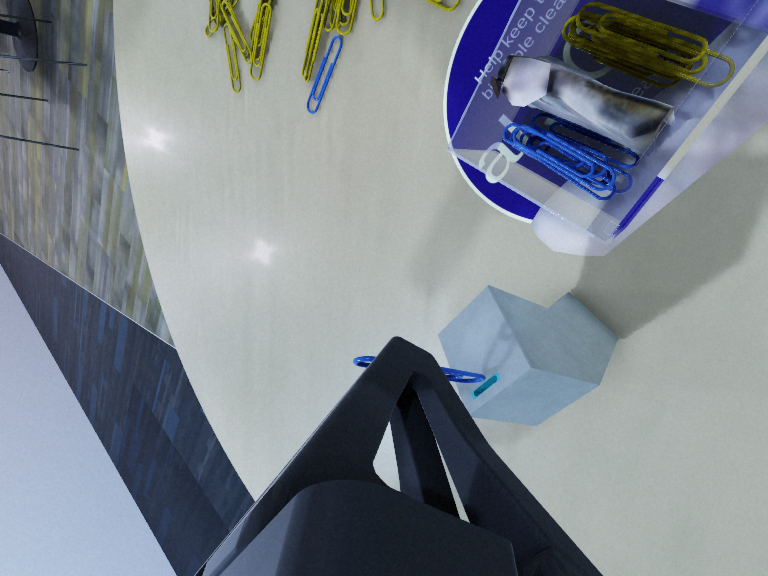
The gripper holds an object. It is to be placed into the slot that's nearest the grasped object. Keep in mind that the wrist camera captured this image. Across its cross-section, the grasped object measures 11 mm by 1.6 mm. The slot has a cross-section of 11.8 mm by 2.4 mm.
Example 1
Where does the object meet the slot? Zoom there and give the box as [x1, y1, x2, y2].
[420, 330, 520, 430]
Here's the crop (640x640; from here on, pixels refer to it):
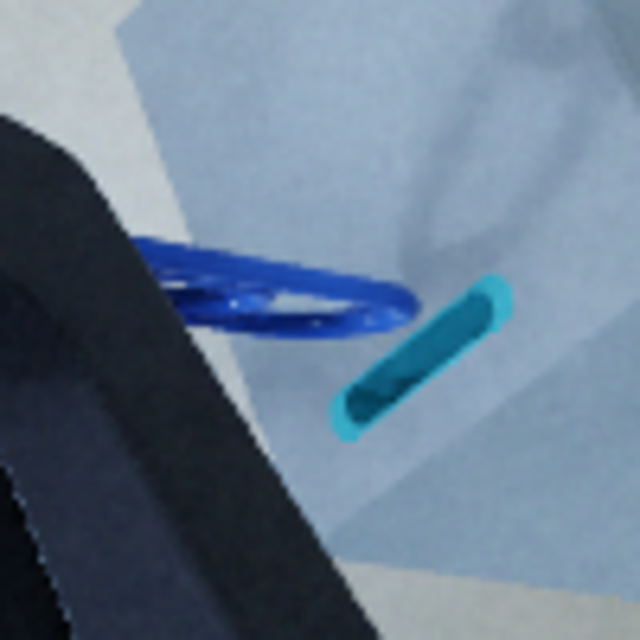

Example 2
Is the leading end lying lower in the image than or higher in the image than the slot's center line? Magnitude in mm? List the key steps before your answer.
Leading end at [386, 320], slot at [418, 359]
Gap along the axis ≈ 2.0 mm
Pushed straight in, it lands at [412, 325]
Its miss has a component of 31.6 px up in the image
Scale that way ≈ 18.64 px/mm
Offset = 31.6 / 18.64 = 1.7 mm
Answer: higher, 1.7 mm

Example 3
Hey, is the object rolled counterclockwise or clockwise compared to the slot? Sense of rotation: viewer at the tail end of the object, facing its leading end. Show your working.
Across its leading end, its midline runs from [385, 305] to [388, 335]
Matched to the slot, that would run from [381, 307] to [392, 333]
So it's rolled about 24° clockwise
Answer: clockwise

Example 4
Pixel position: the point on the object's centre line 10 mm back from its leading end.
[254, 298]

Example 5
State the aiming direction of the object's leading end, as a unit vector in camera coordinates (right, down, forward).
[0.82, 0.24, 0.52]

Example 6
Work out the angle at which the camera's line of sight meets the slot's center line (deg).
42°
